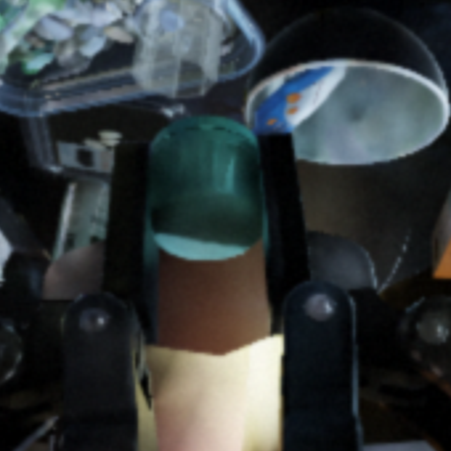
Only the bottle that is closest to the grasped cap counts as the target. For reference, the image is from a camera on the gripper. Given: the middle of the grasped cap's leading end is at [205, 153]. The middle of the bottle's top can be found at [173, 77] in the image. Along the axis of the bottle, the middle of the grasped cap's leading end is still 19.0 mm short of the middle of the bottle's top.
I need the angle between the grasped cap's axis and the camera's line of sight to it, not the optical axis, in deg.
48.5

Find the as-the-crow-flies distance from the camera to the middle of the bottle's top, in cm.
16.4 cm

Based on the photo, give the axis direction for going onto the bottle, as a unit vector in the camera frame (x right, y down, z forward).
[0.08, -0.86, 0.50]

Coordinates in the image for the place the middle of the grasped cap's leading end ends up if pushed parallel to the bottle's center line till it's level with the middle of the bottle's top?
[213, 82]

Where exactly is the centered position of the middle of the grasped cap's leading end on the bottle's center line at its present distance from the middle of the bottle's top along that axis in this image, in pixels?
[162, 148]

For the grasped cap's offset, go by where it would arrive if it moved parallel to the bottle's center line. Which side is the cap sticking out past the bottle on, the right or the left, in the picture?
right

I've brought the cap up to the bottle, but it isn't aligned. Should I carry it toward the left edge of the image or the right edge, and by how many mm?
The left edge, 9.6 mm

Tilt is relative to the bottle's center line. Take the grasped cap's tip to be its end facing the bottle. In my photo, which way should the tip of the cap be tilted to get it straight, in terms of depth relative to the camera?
Toward the camera

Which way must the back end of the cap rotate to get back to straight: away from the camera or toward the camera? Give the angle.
Away from the camera, 16.4°

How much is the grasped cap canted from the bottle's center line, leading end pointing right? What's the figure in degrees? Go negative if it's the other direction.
-5.2

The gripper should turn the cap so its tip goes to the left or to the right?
So the tip goes to the right.
